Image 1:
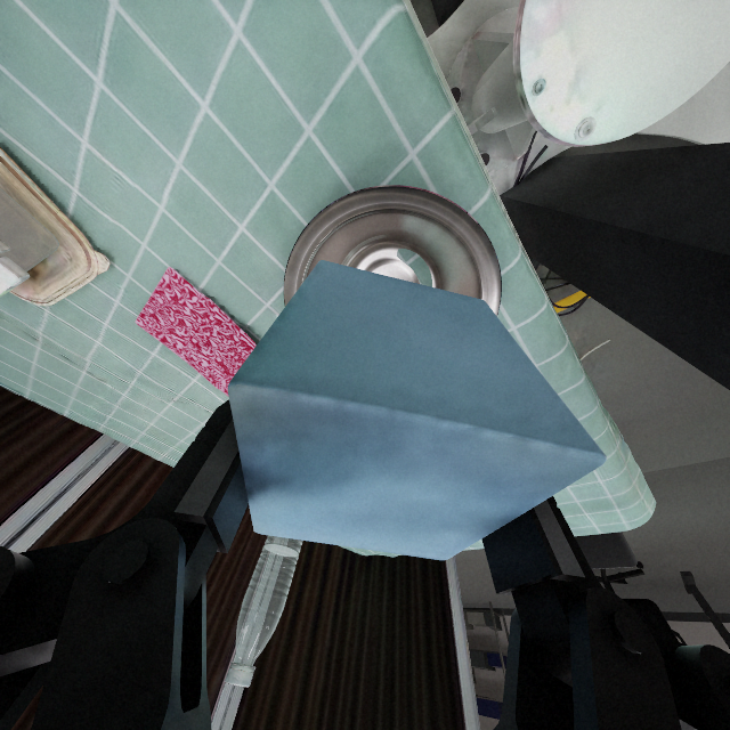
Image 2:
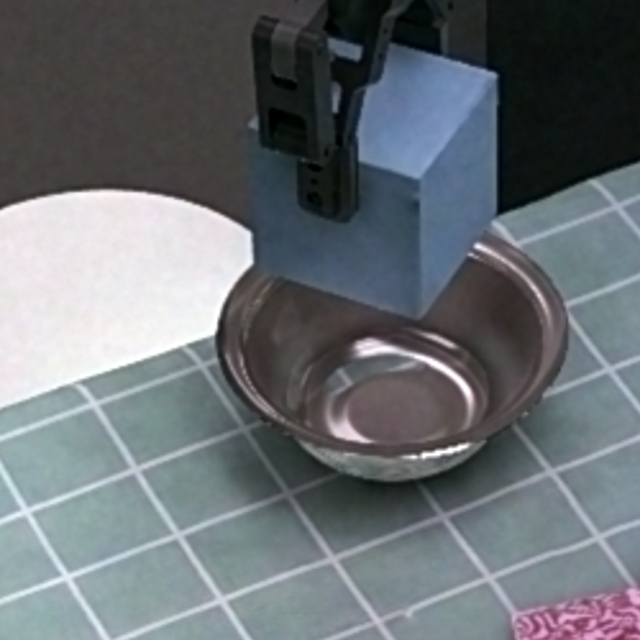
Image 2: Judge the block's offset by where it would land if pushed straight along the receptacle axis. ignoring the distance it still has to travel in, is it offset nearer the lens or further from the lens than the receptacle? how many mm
further from the lens, 1.1 mm

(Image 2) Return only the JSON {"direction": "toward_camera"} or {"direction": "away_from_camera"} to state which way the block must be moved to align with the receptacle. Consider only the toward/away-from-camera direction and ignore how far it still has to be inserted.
{"direction": "toward_camera"}

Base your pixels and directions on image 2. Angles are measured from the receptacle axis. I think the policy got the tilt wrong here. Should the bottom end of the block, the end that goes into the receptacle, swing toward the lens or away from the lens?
away

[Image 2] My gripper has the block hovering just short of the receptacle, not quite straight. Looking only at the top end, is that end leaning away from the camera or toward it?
Away from the camera.

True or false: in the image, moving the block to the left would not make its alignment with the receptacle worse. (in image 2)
False

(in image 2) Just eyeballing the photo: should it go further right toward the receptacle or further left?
It should go further right.
